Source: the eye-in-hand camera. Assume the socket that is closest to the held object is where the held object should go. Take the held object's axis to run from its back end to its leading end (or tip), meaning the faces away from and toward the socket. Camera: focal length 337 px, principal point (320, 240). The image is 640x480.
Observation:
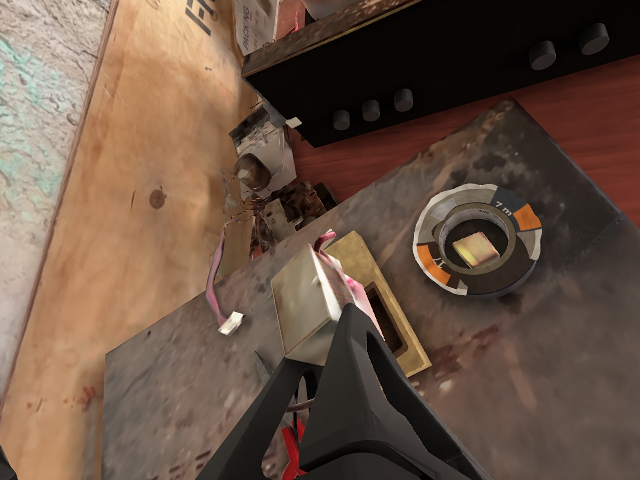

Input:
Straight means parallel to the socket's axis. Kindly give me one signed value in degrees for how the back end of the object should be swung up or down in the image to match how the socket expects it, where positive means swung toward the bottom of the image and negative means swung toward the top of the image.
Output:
+2°

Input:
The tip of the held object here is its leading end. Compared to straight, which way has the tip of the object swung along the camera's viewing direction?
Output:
Toward the camera

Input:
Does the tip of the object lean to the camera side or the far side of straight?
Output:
It leans to the camera side, by 13°.
